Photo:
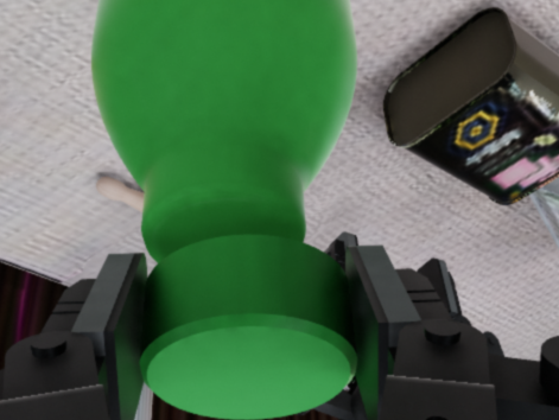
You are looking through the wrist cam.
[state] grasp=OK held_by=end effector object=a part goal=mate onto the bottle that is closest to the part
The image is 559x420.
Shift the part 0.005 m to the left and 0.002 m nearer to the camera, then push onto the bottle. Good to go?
Yes. It's already straight, so go ahead.
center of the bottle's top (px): (223, 241)
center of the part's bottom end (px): (246, 294)
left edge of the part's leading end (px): (145, 295)
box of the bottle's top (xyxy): [142, 192, 304, 284]
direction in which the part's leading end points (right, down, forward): [-0.02, -0.74, 0.68]
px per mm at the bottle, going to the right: 4.9
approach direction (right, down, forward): [-0.01, -0.75, 0.66]
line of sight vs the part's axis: 58°
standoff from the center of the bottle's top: 0.011 m
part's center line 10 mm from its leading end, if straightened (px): (247, 340)
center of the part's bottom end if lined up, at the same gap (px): (223, 290)
